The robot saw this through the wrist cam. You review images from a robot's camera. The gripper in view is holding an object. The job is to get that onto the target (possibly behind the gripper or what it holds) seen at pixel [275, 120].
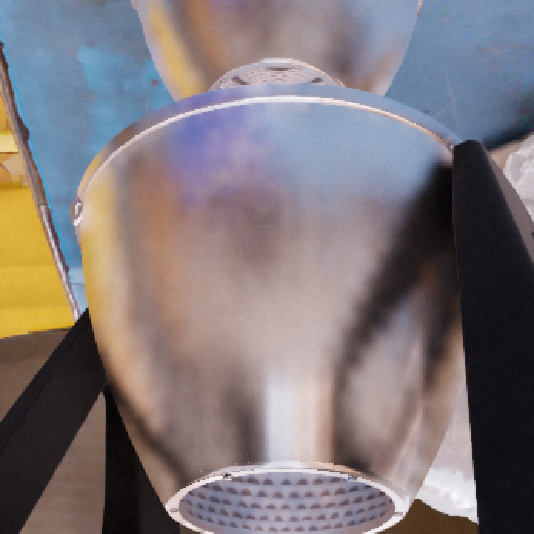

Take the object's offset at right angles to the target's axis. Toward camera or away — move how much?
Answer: 3 mm away from the camera.
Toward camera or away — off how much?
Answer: 3 mm toward the camera.
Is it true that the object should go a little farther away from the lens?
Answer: Yes
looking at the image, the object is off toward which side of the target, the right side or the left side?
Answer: the right side
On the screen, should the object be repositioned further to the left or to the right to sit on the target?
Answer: It should be repositioned further to the left.
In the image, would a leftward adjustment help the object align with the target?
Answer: Yes
